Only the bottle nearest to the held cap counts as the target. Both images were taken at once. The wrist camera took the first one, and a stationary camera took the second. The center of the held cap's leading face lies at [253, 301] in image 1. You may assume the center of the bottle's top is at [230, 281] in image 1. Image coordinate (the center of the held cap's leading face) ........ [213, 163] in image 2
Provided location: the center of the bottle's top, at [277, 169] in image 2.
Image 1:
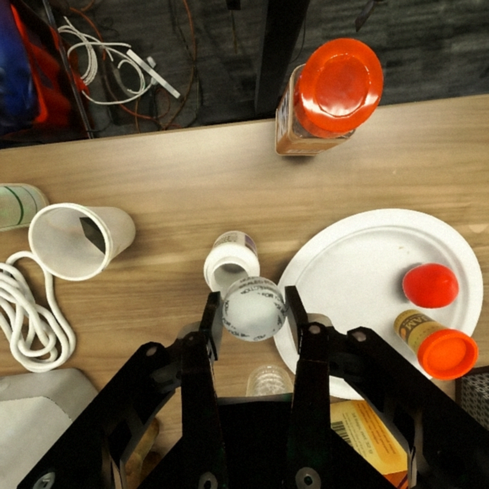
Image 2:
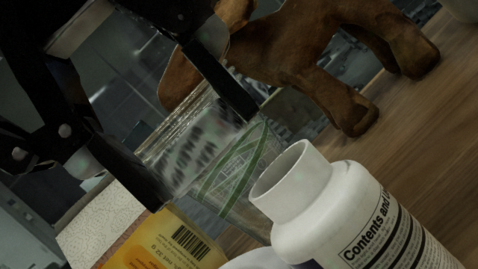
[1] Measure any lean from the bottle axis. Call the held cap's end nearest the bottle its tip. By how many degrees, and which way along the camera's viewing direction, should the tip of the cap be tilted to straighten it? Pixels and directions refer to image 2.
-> 5° away from the camera

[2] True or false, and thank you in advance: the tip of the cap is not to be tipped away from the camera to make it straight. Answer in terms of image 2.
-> False

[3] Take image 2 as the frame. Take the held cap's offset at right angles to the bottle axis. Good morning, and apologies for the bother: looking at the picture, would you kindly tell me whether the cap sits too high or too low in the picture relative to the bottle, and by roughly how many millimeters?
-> Too low, by 15.0 mm

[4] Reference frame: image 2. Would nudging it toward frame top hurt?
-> No

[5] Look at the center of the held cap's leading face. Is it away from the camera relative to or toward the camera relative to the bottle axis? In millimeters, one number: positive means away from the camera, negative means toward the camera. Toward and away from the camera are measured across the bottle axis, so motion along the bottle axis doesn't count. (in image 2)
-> +9.5

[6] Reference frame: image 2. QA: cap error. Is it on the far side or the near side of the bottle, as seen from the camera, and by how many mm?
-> Far side, 9.5 mm
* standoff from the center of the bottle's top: 17.5 mm
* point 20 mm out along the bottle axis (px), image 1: [228, 293]
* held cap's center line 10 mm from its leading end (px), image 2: [195, 145]
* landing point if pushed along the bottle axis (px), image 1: [252, 290]
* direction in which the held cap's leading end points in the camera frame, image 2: [0.71, 0.70, 0.03]
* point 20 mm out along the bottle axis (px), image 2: [239, 132]
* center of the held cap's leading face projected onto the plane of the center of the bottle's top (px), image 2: [246, 194]

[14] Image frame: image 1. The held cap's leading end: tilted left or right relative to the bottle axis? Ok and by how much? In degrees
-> 0°
